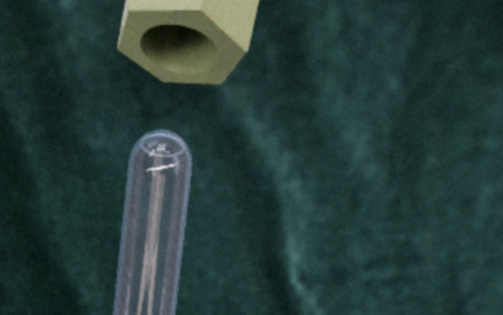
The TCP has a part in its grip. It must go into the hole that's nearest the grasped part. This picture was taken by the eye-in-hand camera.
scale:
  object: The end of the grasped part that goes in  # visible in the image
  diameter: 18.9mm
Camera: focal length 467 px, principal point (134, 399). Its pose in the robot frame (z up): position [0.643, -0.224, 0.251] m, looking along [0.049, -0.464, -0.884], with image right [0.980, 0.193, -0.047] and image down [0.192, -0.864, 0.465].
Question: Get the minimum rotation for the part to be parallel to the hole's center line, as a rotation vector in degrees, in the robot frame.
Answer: [6, -2, -5]
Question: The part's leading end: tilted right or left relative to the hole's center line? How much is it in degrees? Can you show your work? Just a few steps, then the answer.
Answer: Leading end at (163, 133)
30 mm back along its center line: (152, 235)
If it were straight, that would be at (143, 236)
The difference has a component of 8.6 px right
At about 3.27 px/mm, that's 8.6 / 3.27 = 2.6 mm
Its rear end leans asin(2.6 / 30) = 5° that way, so its leading end points left
So: left, 5°
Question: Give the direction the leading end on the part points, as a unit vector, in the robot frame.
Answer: [-0.09, 0.91, -0.41]
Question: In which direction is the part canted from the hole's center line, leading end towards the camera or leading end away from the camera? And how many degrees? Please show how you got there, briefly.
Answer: If it were straight, the part would be seen about 69° from end-on
It's seen about 64° from end-on
Its rear end leans 69 - 64 = 5° towards the camera, so its leading end points away from the camera
So: away, 5°
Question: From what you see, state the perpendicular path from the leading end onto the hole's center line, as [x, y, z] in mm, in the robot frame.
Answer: [-0.1, 0.5, 1.6]
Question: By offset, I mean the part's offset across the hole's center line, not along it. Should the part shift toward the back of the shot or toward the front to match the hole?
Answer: Toward the front
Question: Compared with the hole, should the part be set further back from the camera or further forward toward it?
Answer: Further forward
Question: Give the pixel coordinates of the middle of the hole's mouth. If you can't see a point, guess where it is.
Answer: (179, 51)
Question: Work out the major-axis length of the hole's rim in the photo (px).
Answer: 80 px
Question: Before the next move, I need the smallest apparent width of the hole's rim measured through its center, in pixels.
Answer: 47 px
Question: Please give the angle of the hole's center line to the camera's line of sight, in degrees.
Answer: 62°
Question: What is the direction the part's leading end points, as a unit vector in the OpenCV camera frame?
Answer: [0.11, -0.99, -0.06]
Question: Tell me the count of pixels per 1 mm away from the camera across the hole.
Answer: 2.0
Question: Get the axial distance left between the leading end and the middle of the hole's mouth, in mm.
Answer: 21.8 mm
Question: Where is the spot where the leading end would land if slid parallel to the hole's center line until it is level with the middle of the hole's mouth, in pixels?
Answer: (179, 54)
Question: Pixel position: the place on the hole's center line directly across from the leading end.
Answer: (163, 131)
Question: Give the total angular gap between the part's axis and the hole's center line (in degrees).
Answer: 8°
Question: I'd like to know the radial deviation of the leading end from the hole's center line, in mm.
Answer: 1.7 mm
